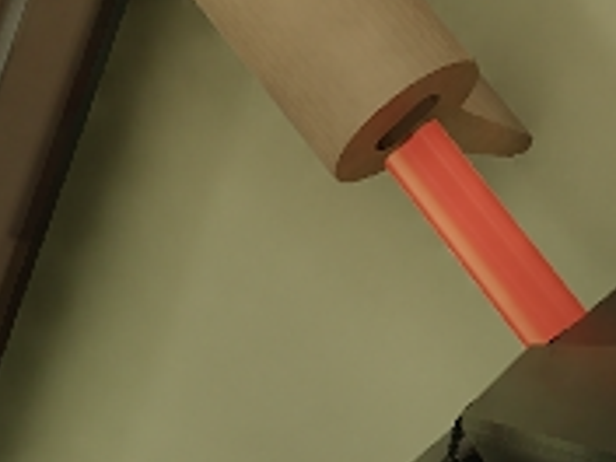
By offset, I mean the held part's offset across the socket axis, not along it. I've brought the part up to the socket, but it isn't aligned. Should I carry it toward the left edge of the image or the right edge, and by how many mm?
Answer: The right edge, 1.0 mm
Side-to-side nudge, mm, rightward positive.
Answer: 1.0 mm
